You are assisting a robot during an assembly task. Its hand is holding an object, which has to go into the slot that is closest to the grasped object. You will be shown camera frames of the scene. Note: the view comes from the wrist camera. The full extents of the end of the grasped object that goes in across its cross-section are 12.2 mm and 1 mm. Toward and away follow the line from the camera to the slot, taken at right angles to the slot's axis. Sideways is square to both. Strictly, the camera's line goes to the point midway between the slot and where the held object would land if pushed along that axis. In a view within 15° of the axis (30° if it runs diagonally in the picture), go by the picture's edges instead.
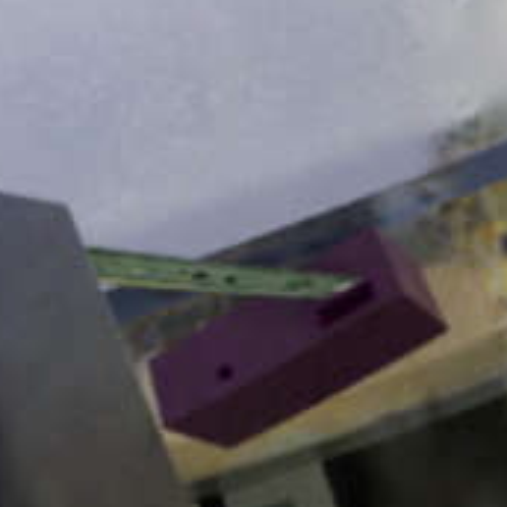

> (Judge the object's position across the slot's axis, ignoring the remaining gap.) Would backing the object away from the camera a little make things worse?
Yes
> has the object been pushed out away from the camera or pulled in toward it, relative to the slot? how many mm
pushed out away from the camera, 1.7 mm
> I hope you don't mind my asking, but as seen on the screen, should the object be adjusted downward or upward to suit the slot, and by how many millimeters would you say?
Downward, 3.2 mm
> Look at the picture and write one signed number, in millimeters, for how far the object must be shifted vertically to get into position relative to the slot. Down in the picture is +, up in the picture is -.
+3.2 mm
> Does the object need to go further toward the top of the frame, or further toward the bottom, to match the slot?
Further toward the bottom
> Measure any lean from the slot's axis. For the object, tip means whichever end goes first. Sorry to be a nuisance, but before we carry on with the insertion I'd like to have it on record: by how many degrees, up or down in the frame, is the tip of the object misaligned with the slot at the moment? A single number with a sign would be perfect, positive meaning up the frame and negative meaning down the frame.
+14.2°
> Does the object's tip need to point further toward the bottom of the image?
Yes
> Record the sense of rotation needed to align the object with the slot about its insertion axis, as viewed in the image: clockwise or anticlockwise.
anticlockwise
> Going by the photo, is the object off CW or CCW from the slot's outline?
It's off 10.6° CW.
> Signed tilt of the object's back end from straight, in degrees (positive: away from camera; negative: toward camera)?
-7.9°
